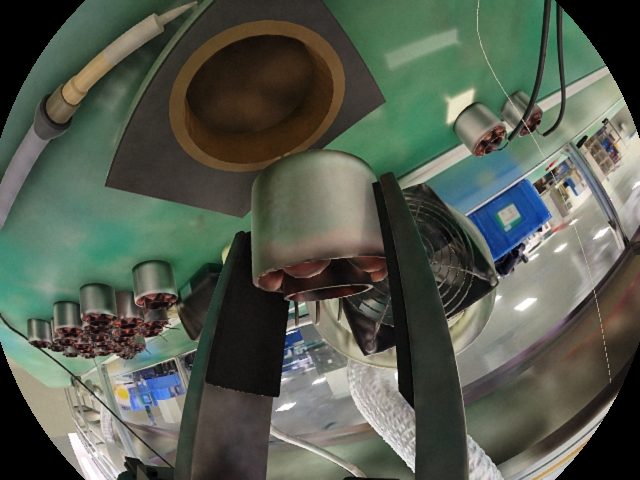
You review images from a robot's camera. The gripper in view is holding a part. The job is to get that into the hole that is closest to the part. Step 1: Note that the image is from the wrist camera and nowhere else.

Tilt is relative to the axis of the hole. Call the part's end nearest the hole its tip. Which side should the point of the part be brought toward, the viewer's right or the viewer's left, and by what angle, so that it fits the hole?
The viewer's left, 15°
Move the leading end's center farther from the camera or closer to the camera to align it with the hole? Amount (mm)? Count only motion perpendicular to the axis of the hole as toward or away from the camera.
28.6 mm closer
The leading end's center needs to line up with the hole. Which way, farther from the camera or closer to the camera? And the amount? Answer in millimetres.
28.6 mm closer
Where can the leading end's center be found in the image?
(314, 191)
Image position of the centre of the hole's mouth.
(262, 108)
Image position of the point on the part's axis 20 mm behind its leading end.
(321, 242)
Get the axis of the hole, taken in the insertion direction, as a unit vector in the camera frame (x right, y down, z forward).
[-0.39, -0.85, 0.35]
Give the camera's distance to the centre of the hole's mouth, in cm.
7.8 cm
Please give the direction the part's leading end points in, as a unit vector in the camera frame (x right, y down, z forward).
[-0.13, -0.92, 0.37]
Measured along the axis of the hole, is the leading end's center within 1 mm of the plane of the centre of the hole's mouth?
No
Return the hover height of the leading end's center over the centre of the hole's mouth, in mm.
19.9
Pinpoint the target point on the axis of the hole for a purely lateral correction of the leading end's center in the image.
(279, 145)
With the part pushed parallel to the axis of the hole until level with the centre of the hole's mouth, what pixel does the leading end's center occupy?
(296, 155)
